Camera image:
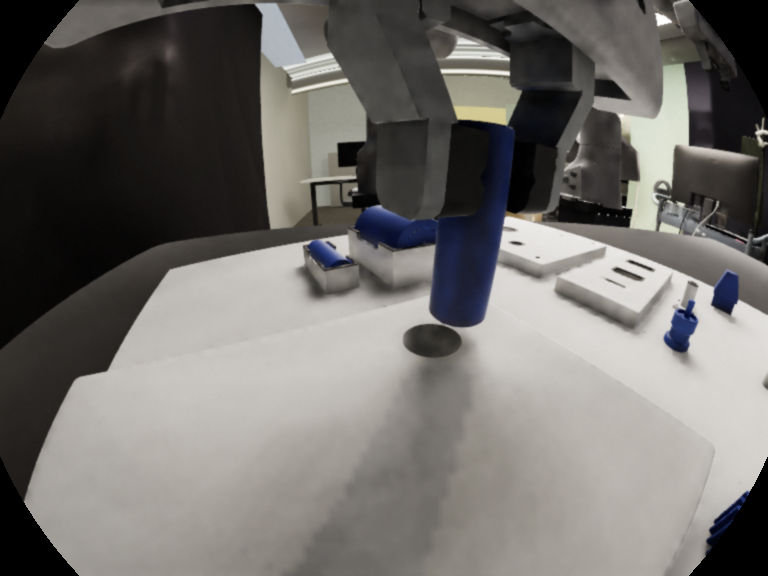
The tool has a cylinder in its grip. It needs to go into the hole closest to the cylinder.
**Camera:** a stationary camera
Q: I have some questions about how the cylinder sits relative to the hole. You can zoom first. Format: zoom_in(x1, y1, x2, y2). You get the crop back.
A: zoom_in(330, 160, 560, 390)
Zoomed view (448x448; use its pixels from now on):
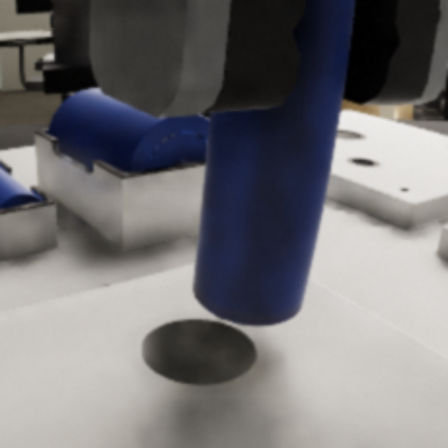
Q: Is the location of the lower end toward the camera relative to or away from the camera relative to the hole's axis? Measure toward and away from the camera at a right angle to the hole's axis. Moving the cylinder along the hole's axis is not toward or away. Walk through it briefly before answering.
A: Lower end at (247, 295), hole at (198, 348)
Gap along the axis ≈ 7.3 mm
Pushed straight in, it lands at (243, 337)
Its miss has a component of 15.2 px away from the camera
Scale that way ≈ 3.69 px/mm
Offset = 15.2 / 3.69 = 4.1 mm
Answer: away
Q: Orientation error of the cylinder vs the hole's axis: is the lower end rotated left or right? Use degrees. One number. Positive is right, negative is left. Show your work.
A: Lower end at (247, 295)
20 mm back along its center line: (268, 165)
If it were straight, that would be at (257, 160)
The difference has a component of 9.9 px right
At about 7.59 px/mm, that's 9.9 / 7.59 = 1.3 mm
Its rear end leans asin(1.3 / 20) = 4° that way, so its lower end points left
Answer: -4
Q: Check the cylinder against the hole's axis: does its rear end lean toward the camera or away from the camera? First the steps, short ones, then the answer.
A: If it were straight, the cylinder would be seen about 62° from end-on
It's seen about 57° from end-on
Its rear end leans 62 - 57 = 5° toward the camera, so its lower end points away from the camera
Answer: toward
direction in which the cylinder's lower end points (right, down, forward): [-0.02, 0.87, 0.49]
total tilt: 6 degrees
